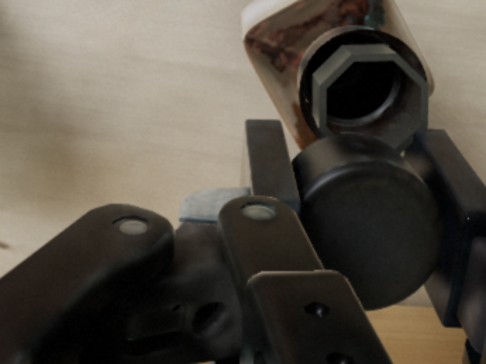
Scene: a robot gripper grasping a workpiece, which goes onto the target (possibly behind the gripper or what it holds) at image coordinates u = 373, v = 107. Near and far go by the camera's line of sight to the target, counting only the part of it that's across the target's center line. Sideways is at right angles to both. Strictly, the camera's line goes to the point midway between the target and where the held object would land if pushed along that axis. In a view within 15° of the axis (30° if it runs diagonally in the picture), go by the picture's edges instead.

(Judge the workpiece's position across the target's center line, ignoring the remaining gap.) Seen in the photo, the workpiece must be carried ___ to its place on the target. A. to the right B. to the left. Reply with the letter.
A
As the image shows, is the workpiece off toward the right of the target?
No
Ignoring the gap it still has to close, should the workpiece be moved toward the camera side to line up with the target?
Yes
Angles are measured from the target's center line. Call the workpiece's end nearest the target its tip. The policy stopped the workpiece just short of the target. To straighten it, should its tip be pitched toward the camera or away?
Its tip should be pitched away from the camera.
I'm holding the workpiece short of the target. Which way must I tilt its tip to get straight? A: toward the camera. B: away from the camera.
B
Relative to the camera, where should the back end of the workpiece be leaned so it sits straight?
Toward the camera
